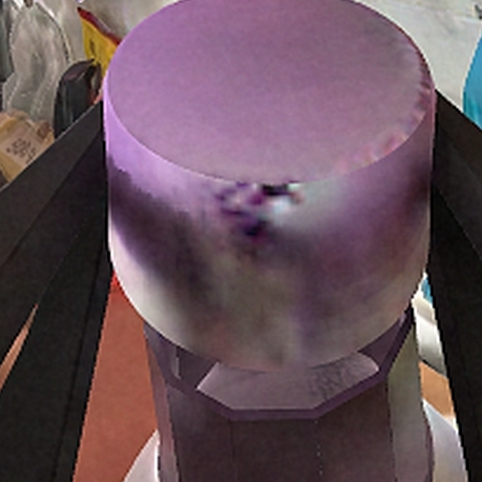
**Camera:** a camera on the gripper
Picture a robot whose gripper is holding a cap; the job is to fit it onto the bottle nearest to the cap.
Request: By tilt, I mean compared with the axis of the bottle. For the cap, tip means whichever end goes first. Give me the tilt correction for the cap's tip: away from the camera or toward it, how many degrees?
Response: Toward the camera, 13°

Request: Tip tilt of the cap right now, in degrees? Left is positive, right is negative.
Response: +5°
